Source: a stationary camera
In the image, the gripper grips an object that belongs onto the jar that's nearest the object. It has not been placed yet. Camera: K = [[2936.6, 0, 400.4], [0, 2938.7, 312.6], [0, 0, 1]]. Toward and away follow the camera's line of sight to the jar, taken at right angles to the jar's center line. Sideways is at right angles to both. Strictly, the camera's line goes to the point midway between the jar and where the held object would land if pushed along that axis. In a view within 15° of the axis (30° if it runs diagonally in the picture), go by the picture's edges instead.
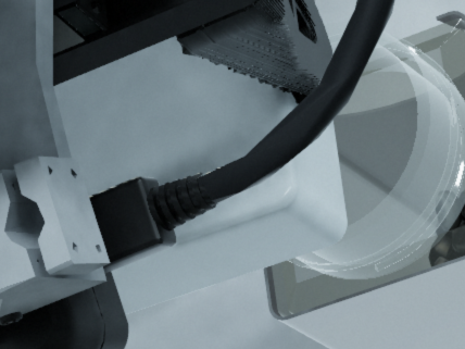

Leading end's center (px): (213, 157)
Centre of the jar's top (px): (323, 134)
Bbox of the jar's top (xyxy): [219, 22, 430, 248]
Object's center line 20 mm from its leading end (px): (167, 124)
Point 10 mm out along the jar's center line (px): (300, 119)
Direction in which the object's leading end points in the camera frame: [0.44, 0.31, 0.85]
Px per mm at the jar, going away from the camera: 3.8
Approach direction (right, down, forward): [0.46, 0.28, 0.84]
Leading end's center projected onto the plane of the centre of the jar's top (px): (225, 165)
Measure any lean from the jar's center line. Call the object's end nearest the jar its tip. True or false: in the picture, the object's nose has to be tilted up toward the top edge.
True
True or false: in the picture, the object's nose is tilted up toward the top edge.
False
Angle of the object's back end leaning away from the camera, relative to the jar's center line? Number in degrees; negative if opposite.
0
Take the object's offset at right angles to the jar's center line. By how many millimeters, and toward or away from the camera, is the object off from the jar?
17.4 mm away from the camera.
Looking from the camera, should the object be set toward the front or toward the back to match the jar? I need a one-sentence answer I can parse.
It should be set toward the front.
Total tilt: 2°
